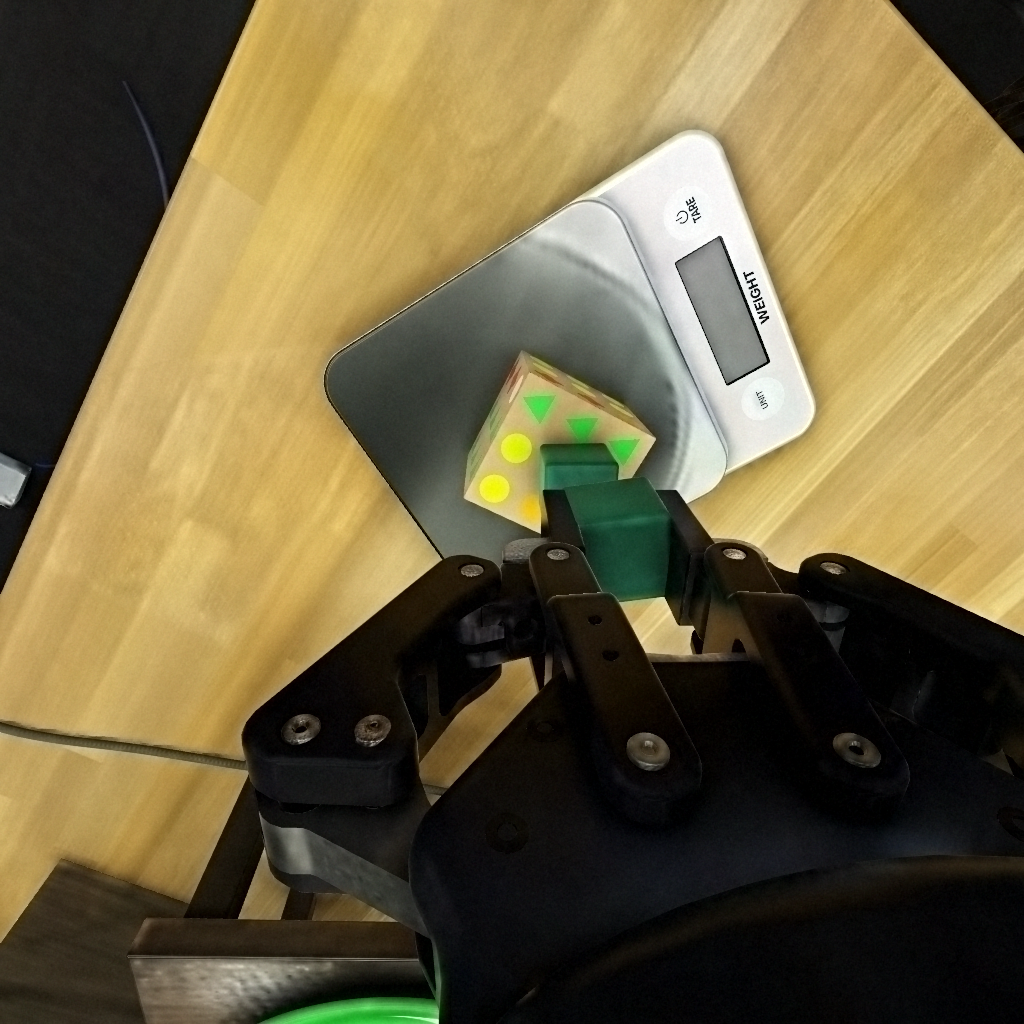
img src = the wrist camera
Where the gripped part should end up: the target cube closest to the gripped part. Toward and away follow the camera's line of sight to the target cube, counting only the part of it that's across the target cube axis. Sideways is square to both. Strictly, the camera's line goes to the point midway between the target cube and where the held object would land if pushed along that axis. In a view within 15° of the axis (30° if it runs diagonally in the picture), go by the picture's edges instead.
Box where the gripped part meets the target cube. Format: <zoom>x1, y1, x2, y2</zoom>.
<zoom>480, 360, 680, 560</zoom>
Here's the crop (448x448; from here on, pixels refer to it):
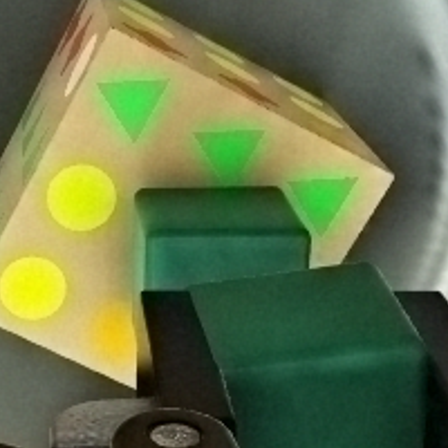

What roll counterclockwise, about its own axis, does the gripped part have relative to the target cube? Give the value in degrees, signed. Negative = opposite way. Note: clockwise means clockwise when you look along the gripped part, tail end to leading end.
8

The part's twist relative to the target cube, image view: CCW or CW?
CCW

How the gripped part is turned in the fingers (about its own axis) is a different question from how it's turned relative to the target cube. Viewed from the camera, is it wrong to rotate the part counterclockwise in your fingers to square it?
Yes

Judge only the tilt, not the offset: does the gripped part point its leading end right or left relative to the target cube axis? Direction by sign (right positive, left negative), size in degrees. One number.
1

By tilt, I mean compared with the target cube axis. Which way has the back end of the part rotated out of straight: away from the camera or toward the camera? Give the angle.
Away from the camera, 2°

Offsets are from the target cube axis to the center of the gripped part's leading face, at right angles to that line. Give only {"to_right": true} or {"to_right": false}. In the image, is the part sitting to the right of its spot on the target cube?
{"to_right": true}

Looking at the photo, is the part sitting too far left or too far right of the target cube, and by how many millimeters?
Too far right, 4.8 mm

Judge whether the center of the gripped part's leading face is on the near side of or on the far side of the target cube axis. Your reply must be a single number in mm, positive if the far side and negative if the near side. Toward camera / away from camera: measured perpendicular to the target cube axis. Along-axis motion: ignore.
-4.4

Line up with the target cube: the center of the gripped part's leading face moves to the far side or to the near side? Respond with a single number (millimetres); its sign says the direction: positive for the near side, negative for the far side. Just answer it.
-4.4

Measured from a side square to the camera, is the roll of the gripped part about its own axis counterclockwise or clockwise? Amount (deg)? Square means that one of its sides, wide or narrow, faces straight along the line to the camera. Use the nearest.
clockwise, 15°
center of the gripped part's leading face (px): (282, 356)
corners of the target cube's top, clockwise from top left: (147, 234), (313, 232), (302, 383), (144, 385)
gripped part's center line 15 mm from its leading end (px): (303, 411)
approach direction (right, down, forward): [-0.04, -0.40, 0.92]
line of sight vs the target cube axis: 24°
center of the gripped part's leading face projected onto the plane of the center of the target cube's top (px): (245, 274)
